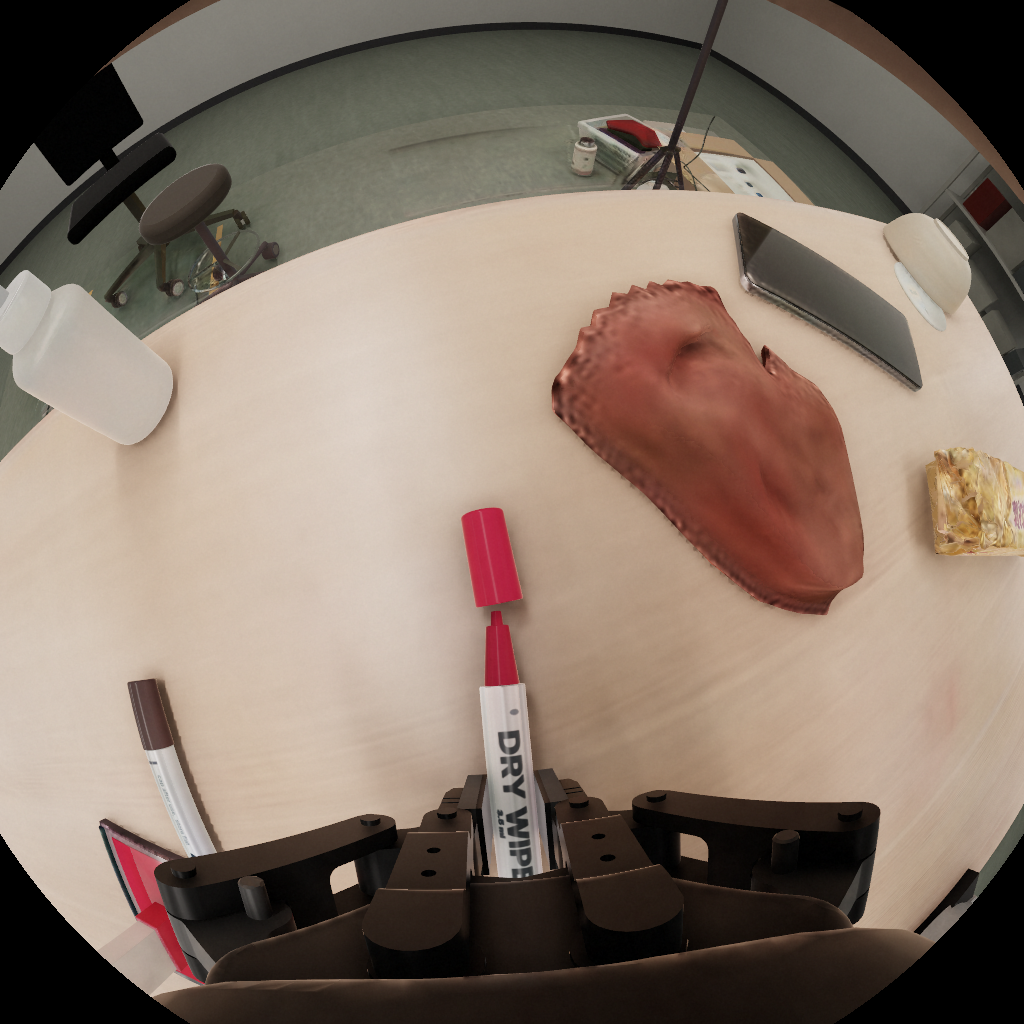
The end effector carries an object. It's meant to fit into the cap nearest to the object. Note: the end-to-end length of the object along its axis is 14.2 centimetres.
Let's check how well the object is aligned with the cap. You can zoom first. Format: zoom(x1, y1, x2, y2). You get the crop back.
zoom(400, 580, 530, 710)
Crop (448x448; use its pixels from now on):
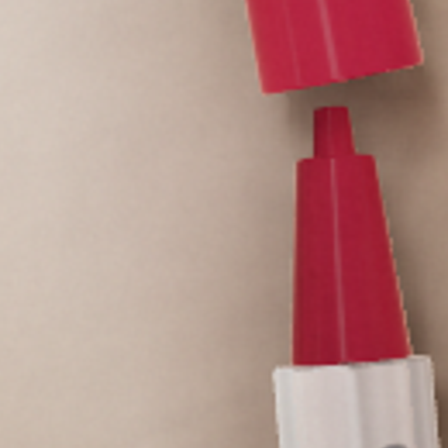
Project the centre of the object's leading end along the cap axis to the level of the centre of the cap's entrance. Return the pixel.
(325, 83)
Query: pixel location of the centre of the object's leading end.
(330, 108)
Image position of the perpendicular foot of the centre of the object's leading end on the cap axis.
(348, 105)
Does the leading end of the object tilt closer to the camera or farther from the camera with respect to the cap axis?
farther
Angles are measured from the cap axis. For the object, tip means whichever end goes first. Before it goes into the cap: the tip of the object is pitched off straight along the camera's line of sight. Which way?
Away from the lens
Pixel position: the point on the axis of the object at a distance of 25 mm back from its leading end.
(351, 356)
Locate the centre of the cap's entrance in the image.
(343, 79)
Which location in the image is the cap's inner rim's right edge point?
(413, 65)
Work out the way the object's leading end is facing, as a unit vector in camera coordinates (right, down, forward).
[-0.09, -0.93, 0.37]
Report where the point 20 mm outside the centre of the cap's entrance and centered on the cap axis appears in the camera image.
(383, 272)
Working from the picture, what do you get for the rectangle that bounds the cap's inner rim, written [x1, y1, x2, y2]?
[273, 65, 413, 93]
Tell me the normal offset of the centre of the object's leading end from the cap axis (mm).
2 mm
